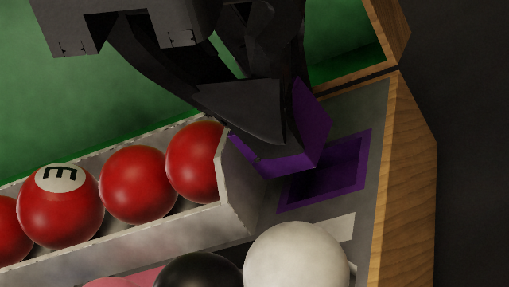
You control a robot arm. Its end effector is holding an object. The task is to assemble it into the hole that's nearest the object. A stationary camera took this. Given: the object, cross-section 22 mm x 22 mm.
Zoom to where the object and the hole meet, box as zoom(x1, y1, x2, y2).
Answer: zoom(210, 90, 390, 270)
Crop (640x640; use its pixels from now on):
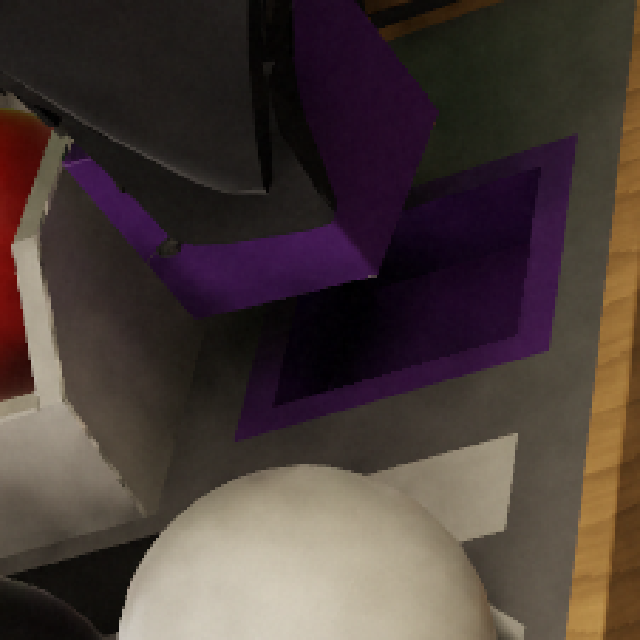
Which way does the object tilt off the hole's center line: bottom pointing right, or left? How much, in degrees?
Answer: right, 6°
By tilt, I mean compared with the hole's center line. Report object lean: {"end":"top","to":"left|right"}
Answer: {"end":"top","to":"left"}
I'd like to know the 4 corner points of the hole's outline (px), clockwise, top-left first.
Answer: (314, 236), (543, 166), (514, 339), (270, 408)
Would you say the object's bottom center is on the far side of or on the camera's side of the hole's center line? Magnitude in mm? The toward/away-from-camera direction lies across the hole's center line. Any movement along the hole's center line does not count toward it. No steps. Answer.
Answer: far side, 5.7 mm
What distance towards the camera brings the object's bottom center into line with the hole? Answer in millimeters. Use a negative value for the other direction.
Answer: 5.7
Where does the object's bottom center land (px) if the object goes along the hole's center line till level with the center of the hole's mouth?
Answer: (357, 280)
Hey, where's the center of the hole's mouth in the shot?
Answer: (409, 285)
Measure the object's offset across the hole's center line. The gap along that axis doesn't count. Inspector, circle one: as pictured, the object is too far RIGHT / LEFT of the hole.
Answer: Left
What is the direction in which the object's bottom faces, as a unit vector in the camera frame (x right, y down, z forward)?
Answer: [0.57, 0.68, 0.46]
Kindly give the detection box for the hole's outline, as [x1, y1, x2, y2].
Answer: [270, 166, 543, 408]
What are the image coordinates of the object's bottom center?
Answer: (318, 218)
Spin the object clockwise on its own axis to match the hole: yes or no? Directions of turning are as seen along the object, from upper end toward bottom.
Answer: no
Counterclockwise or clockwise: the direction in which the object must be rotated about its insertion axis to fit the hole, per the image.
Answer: counterclockwise
